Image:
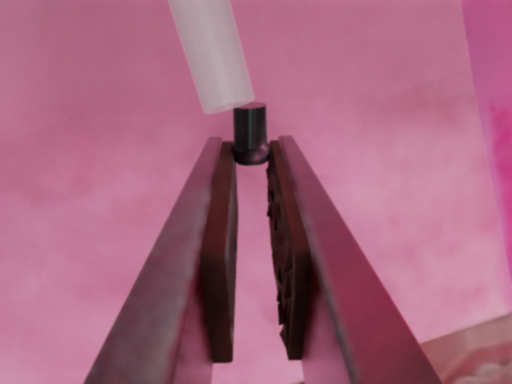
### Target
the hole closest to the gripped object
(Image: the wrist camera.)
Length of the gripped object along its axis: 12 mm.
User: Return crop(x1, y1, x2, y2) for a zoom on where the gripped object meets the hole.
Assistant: crop(190, 60, 300, 170)
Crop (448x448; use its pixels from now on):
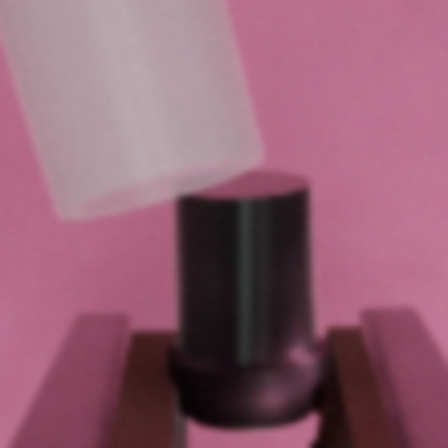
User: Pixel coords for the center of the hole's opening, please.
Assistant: (160, 186)
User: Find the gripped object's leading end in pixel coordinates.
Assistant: (241, 183)
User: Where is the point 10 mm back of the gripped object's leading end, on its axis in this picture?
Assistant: (248, 374)
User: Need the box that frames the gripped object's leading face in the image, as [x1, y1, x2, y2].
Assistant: [170, 170, 312, 198]
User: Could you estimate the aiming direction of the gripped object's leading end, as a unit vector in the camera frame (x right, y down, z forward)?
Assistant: [-0.03, -0.90, -0.44]
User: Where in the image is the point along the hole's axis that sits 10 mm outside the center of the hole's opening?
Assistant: (221, 395)
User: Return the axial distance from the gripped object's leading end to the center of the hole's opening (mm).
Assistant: 1.8
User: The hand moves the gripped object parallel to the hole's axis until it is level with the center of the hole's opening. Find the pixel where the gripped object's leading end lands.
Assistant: (231, 147)
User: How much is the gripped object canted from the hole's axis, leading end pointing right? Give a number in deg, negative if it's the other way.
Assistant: 13
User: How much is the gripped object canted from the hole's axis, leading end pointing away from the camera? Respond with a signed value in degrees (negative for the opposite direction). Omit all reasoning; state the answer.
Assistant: -4
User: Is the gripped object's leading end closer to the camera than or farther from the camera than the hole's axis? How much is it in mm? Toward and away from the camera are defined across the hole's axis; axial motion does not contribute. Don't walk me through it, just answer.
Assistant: 7.2 mm farther
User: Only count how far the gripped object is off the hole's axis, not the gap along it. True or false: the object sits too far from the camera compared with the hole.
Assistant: True
